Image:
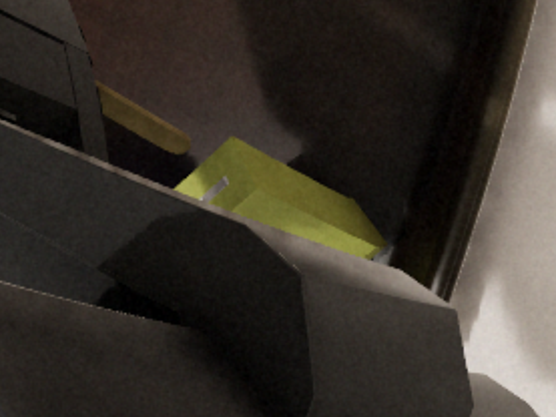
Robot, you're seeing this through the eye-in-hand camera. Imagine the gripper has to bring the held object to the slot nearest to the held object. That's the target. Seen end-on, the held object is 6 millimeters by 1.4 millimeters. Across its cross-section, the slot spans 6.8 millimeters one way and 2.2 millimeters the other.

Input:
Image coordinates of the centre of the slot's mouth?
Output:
(214, 191)

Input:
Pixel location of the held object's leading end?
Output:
(187, 148)

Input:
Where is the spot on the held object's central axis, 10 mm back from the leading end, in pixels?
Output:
(148, 126)

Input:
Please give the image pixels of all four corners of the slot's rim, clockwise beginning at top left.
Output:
(201, 197), (223, 177), (226, 184), (204, 204)

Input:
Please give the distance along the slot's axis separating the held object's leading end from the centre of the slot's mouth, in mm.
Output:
12.4

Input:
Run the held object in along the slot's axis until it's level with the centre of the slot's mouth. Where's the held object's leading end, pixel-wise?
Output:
(227, 170)

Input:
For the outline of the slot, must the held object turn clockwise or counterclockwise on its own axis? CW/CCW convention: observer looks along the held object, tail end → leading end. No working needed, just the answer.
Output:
Counterclockwise

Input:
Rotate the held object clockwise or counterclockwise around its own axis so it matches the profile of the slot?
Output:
Counterclockwise

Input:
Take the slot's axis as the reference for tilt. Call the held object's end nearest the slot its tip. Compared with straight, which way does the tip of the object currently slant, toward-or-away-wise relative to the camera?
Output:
Toward the camera

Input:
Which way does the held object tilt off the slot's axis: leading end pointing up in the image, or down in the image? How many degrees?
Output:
2° down

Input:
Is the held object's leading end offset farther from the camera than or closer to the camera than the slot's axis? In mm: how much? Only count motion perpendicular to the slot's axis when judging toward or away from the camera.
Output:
0.6 mm closer
